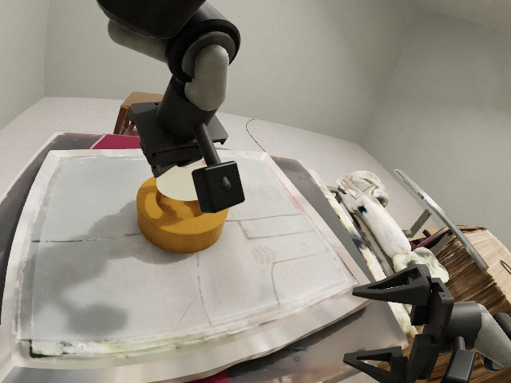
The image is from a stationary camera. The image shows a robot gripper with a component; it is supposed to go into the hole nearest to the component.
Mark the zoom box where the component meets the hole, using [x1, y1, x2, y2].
[130, 130, 240, 240]
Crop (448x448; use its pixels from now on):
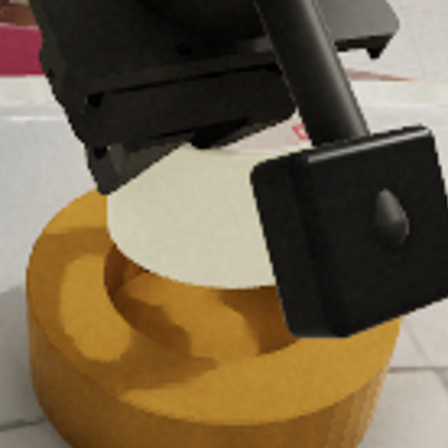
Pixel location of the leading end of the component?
(224, 222)
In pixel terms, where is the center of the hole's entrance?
(216, 277)
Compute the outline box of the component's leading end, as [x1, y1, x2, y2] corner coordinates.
[108, 168, 339, 288]
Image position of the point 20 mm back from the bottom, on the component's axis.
(227, 173)
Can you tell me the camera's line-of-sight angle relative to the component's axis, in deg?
60
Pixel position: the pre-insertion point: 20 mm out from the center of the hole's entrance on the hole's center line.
(222, 235)
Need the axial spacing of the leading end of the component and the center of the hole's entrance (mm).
26
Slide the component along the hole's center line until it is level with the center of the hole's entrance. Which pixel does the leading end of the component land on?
(216, 277)
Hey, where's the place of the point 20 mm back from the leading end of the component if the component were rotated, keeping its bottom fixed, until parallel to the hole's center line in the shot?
(231, 176)
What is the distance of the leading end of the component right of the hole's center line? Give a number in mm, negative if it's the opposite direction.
0
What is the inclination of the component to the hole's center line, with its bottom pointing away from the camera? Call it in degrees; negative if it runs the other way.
-7
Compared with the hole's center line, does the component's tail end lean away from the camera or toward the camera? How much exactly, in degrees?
7 deg away
